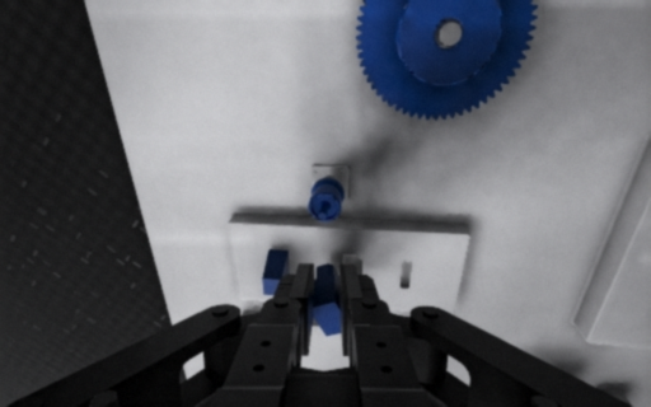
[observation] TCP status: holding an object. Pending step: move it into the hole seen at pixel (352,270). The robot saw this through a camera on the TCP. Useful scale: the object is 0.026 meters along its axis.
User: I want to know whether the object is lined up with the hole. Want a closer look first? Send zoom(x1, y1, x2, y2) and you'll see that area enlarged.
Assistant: zoom(270, 220, 400, 350)
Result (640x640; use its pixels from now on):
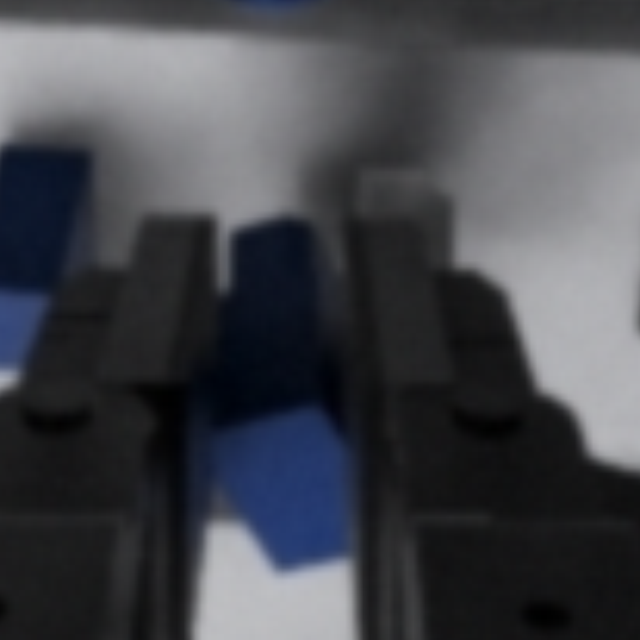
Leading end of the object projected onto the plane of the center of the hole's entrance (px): (303,235)
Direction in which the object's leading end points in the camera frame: [0.01, -0.58, 0.81]
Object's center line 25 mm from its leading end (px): (297,485)
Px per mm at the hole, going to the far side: 7.8
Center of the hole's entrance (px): (403,249)
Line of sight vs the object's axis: 47°
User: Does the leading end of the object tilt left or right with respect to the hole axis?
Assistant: Left
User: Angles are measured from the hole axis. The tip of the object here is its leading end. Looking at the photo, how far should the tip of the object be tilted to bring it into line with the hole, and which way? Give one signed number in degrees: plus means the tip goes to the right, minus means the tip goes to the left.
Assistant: 6°
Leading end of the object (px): (297,274)
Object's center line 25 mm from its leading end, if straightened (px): (270,454)
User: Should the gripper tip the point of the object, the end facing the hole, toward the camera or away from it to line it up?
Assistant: Away from it
